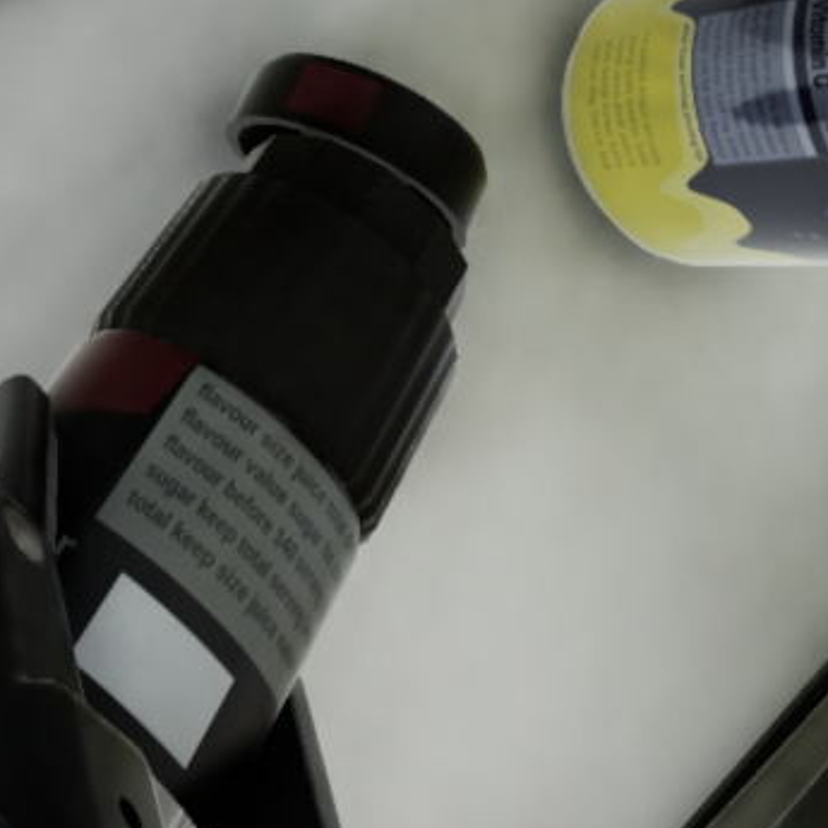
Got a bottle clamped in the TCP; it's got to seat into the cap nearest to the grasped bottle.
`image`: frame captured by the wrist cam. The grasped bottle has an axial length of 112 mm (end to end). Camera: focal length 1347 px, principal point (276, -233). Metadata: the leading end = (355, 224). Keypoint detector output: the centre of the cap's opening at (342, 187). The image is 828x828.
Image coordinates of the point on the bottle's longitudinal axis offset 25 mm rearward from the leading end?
(261, 372)
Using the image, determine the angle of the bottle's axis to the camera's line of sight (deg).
62°
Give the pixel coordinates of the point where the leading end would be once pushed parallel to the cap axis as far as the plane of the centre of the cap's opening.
(382, 162)
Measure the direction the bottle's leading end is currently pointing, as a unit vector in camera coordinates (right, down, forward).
[0.52, -0.55, 0.65]
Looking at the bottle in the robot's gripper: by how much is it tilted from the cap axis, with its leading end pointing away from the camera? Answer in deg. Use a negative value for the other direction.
12
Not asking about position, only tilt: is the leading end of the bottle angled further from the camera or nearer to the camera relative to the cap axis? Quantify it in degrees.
Further, 12°
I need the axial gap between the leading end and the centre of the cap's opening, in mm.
9.9 mm
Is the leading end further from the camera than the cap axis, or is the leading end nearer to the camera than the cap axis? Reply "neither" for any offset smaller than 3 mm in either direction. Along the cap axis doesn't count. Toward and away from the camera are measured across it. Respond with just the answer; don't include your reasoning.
Nearer
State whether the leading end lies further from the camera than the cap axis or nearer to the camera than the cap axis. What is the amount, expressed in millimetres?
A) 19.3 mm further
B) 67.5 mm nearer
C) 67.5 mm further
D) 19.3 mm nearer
D
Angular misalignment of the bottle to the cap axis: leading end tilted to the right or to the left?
Right
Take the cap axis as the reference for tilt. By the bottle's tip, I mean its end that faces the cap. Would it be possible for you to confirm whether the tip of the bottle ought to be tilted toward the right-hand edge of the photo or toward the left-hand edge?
It ought to be tilted toward the left-hand edge.
